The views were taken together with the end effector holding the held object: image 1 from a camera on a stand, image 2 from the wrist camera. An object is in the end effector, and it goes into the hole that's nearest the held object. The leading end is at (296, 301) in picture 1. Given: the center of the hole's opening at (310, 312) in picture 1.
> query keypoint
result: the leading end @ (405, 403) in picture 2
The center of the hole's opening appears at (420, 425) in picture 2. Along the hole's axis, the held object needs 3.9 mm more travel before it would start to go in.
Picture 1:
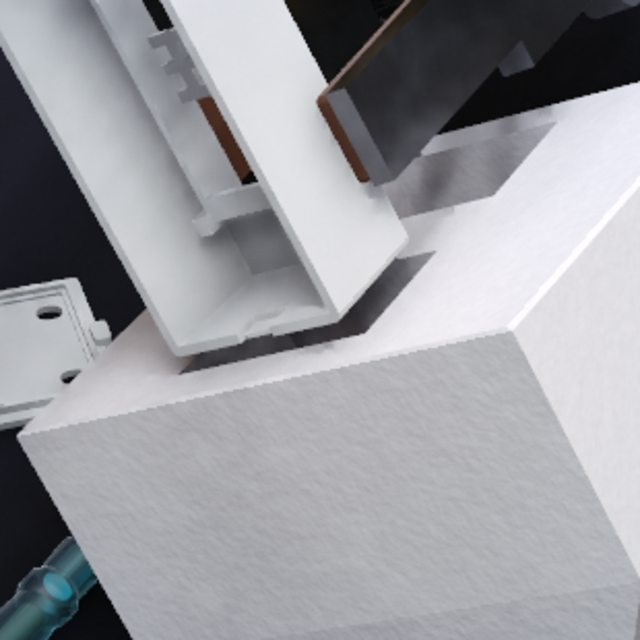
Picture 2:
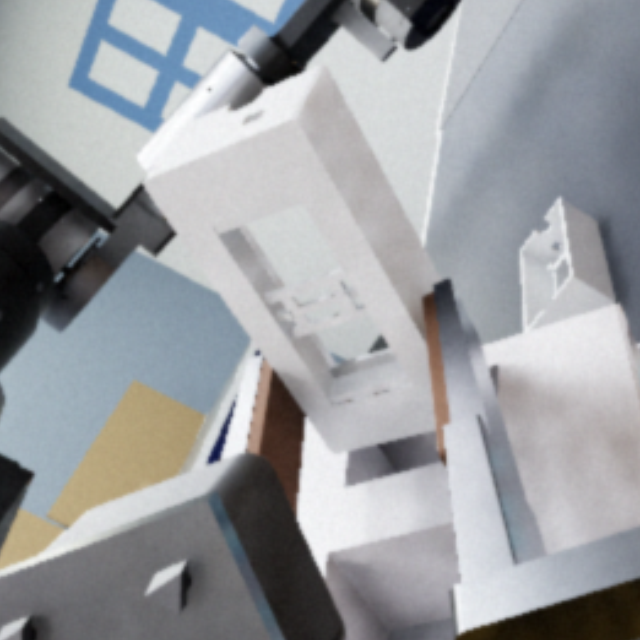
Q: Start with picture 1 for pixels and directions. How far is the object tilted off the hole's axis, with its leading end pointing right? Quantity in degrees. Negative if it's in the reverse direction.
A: 0
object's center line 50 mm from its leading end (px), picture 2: (302, 236)
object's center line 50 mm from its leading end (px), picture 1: (142, 19)
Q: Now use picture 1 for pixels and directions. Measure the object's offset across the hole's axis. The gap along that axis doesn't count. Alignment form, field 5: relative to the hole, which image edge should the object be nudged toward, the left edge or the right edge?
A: Right edge
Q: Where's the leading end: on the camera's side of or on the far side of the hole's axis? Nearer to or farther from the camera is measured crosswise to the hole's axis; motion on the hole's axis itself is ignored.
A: camera's side
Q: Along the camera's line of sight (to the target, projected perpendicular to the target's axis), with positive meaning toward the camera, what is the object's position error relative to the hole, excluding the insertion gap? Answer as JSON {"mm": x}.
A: {"mm": 4.4}
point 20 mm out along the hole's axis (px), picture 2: (381, 363)
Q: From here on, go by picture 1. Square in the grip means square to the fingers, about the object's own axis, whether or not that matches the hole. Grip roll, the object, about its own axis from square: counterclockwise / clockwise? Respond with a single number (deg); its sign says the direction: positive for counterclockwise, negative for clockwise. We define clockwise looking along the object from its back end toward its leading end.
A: -9
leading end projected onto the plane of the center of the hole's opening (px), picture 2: (413, 415)
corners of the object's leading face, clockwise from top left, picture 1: (175, 357), (252, 284), (419, 244), (342, 321)
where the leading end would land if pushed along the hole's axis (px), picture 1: (307, 323)
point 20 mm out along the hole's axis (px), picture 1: (251, 202)
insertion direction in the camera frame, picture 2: [0.45, 0.77, 0.44]
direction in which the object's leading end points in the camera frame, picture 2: [0.44, 0.78, 0.45]
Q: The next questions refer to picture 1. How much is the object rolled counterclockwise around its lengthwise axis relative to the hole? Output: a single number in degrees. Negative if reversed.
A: -2
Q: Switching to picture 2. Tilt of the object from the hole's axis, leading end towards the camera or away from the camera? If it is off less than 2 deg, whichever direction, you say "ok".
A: ok
